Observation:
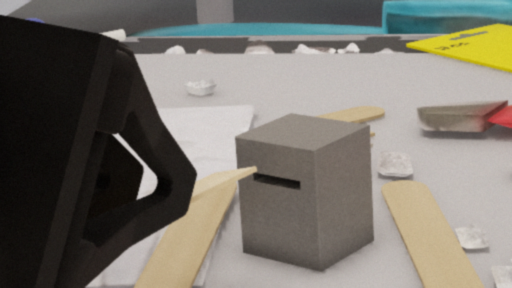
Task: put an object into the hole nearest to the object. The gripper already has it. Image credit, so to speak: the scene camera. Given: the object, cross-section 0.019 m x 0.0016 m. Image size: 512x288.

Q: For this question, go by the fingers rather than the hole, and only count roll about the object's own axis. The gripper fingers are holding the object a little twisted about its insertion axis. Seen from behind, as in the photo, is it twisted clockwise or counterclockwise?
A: Counterclockwise
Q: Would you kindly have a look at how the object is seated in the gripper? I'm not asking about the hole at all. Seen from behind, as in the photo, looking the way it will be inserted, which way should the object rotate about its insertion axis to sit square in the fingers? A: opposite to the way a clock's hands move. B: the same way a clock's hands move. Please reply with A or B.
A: B
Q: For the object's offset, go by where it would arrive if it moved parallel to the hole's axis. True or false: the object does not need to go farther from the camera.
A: False
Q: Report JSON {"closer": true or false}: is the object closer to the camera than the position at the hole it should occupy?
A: {"closer": true}
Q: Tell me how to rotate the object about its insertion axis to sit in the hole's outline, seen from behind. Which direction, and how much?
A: Clockwise, 15.7 degrees
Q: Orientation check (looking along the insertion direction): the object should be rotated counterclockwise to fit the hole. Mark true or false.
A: False
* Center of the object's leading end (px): x=235, y=171
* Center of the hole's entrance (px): x=276, y=181
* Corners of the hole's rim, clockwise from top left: x=253, y=172, x=300, y=181, x=300, y=190, x=253, y=181
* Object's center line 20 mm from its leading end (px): x=196, y=190
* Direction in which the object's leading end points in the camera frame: [0.62, -0.29, 0.73]
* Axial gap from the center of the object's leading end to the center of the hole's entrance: 23.3 mm
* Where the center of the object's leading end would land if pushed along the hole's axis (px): x=278, y=152
